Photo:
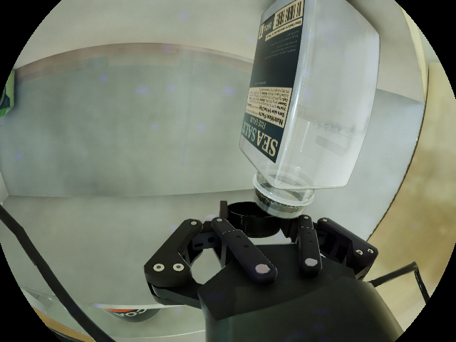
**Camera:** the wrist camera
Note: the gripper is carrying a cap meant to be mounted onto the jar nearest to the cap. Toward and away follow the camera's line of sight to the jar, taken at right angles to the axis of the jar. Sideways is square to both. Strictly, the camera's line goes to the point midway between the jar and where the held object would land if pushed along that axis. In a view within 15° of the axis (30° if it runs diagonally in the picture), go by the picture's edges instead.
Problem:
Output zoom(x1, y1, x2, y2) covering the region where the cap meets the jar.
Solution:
zoom(190, 120, 340, 270)
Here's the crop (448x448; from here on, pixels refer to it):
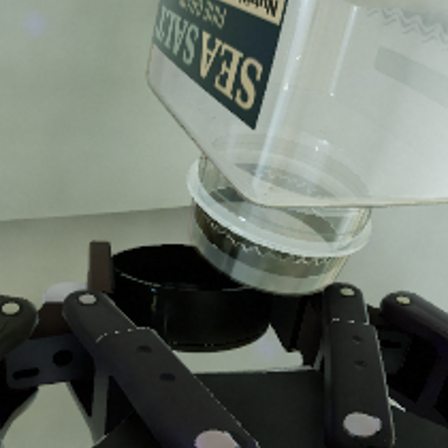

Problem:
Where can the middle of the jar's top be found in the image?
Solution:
[265, 242]

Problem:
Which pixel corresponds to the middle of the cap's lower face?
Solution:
[192, 264]

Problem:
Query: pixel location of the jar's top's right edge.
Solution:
[340, 266]

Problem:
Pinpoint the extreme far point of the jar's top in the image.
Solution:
[272, 206]

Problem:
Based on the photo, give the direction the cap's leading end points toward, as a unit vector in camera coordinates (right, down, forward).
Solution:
[0.05, -1.00, -0.06]

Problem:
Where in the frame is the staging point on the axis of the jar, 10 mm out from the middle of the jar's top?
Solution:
[255, 268]

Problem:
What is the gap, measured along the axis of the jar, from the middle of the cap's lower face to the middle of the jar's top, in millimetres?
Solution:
17.8 mm

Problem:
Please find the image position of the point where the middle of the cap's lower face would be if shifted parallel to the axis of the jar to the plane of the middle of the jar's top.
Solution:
[206, 219]

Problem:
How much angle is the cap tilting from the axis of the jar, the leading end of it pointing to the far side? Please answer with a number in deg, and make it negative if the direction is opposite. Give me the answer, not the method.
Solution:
19

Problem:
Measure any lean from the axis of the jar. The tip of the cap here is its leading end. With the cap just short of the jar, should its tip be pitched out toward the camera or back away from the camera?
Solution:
Out toward the camera

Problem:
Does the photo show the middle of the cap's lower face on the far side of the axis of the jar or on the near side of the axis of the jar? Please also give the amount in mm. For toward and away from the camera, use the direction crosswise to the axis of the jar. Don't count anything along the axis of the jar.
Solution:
Far side, 2.2 mm

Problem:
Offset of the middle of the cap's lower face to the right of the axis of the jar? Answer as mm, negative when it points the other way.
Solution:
-19.4

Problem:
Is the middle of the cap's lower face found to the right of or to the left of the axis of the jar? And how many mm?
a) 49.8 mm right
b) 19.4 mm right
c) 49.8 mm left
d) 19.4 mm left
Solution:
d

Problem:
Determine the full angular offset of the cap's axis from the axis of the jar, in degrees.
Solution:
23 degrees
